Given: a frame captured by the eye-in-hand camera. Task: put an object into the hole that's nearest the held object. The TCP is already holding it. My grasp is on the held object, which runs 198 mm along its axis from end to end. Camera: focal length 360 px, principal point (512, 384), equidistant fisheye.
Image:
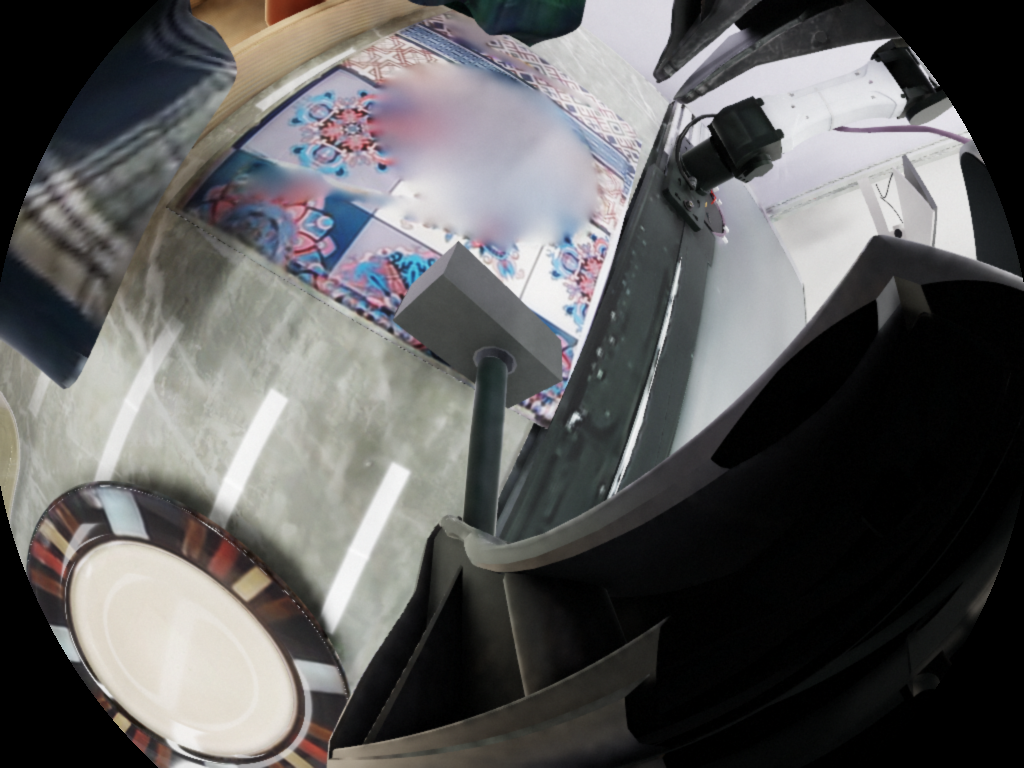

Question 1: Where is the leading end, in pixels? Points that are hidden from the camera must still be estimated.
(493, 363)
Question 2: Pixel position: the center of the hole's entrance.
(494, 361)
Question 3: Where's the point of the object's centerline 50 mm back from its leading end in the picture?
(485, 453)
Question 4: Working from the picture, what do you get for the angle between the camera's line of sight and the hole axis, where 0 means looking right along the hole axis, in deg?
45 degrees
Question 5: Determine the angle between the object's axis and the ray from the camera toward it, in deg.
37 degrees
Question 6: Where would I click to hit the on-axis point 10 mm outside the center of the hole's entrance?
(492, 378)
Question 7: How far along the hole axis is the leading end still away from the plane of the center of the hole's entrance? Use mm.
1.4 mm
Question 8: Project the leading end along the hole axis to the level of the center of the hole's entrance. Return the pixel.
(493, 360)
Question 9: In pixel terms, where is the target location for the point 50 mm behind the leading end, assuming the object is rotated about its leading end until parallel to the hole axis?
(477, 463)
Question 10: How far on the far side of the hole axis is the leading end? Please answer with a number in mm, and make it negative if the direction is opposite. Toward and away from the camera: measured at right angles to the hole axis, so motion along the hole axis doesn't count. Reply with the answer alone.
-0.5
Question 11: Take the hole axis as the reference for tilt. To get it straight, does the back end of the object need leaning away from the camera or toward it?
Away from the camera
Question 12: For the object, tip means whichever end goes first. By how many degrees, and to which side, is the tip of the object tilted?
2° to the left
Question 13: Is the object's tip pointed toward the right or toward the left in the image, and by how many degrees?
Toward the left, 2°
